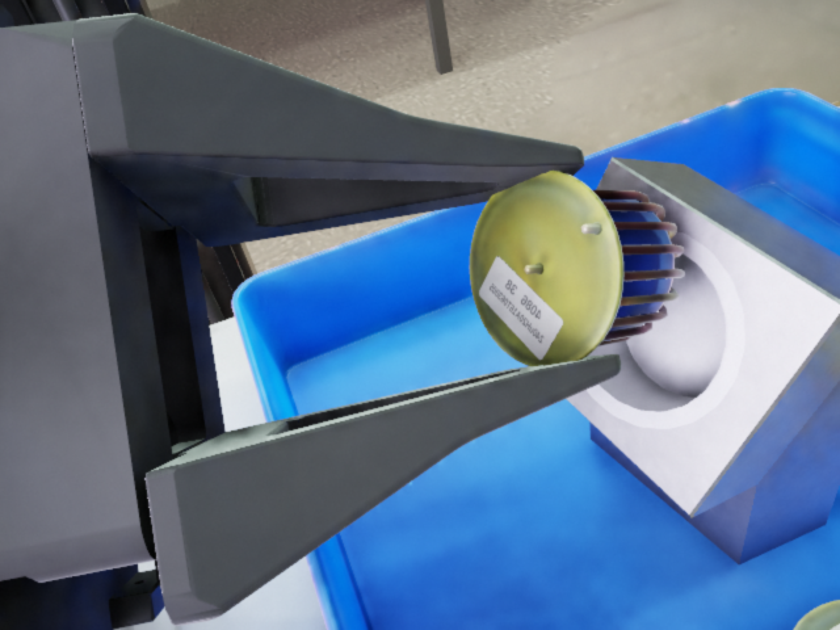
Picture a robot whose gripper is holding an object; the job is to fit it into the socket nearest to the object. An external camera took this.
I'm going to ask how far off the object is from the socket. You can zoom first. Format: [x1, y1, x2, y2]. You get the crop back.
[380, 0, 840, 460]
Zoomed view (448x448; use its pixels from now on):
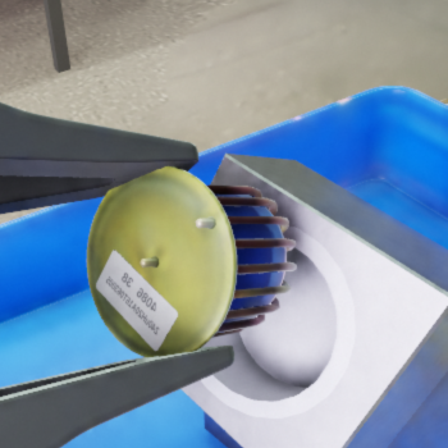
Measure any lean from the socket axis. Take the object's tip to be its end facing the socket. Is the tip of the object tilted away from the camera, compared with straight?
No
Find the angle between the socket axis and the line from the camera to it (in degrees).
33°
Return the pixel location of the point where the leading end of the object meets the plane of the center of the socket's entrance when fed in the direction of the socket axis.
(244, 256)
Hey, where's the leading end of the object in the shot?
(237, 257)
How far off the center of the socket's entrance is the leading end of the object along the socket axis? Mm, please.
2.3 mm
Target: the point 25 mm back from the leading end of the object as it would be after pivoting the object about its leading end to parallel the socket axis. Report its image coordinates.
(160, 261)
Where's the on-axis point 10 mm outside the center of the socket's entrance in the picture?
(229, 324)
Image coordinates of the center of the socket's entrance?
(256, 319)
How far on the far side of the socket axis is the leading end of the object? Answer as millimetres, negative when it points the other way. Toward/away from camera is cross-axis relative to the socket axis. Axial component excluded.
1.3
